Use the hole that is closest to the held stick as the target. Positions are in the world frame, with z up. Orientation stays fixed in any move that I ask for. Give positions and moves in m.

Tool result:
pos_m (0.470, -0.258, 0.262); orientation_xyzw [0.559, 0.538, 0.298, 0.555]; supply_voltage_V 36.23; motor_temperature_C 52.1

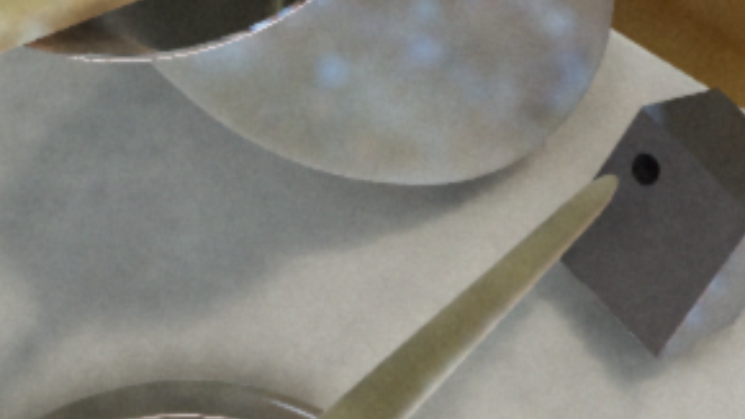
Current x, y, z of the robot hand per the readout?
(0.470, -0.258, 0.262)
